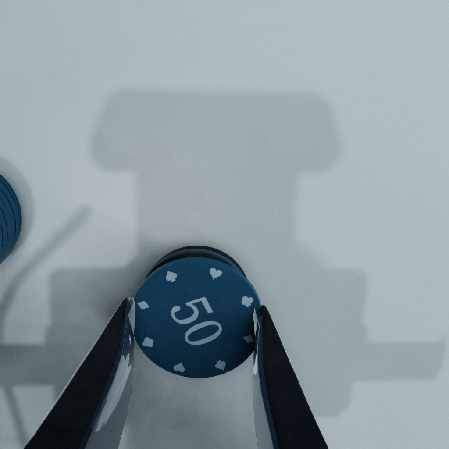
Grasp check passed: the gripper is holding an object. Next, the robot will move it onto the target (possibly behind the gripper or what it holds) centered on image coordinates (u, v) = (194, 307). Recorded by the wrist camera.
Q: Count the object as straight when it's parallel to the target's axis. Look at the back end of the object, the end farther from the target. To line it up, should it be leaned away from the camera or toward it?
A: Toward it
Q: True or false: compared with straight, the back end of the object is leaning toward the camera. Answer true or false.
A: false
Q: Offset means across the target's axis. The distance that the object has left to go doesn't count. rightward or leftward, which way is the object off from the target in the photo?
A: rightward
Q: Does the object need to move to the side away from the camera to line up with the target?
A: Yes
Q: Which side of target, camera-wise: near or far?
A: Near.
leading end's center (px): (197, 317)
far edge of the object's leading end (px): (198, 372)
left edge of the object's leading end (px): (132, 315)
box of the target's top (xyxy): [136, 253, 250, 357]
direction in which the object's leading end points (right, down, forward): [0.02, -0.31, 0.95]
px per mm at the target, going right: 2.9
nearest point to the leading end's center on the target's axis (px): (194, 333)
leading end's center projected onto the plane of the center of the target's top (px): (197, 292)
